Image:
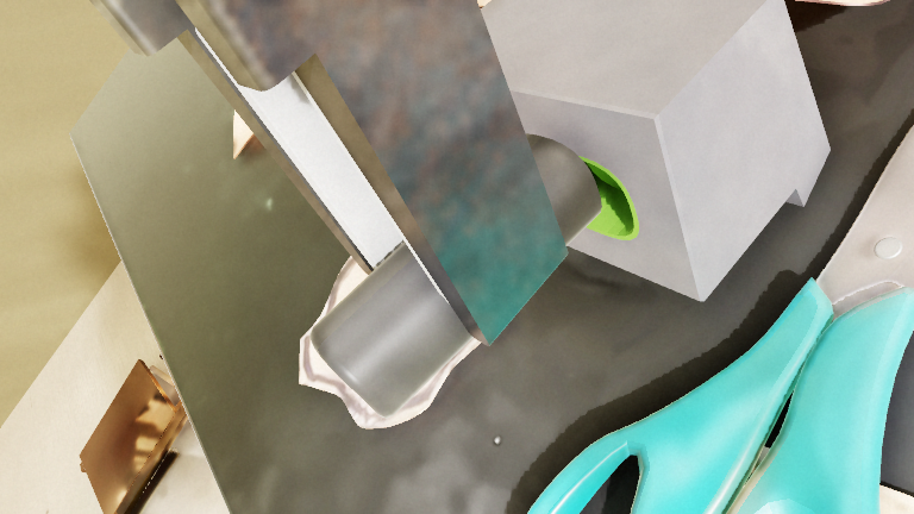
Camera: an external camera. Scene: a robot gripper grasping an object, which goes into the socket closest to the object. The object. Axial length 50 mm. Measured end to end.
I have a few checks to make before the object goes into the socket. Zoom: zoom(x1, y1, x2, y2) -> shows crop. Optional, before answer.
zoom(210, 0, 720, 510)
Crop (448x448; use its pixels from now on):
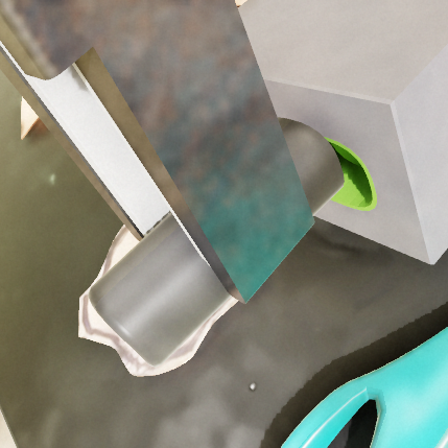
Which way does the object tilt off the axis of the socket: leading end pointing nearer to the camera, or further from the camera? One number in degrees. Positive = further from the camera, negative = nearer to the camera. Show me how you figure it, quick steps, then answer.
If it were straight, the object would be seen about 62° from end-on
It's seen about 61° from end-on
Its back end leans 62 - 61 = 1° nearer to the camera, so its leading end points further from the camera
Answer: 1
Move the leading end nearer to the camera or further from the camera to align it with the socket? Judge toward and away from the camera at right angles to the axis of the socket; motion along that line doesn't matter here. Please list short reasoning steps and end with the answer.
Leading end at (306, 152), socket at (330, 171)
Gap along the axis ≈ 3.8 mm
Pushed straight in, it lands at (318, 139)
Its miss has a component of 15.1 px nearer to the camera
Scale that way ≈ 2.43 px/mm
Offset = 15.1 / 2.43 = 6.2 mm
Answer: Further
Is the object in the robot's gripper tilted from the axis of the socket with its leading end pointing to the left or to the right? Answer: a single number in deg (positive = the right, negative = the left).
1
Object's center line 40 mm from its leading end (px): (157, 295)
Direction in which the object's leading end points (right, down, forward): [0.69, -0.66, 0.29]
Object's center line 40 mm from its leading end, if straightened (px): (161, 299)
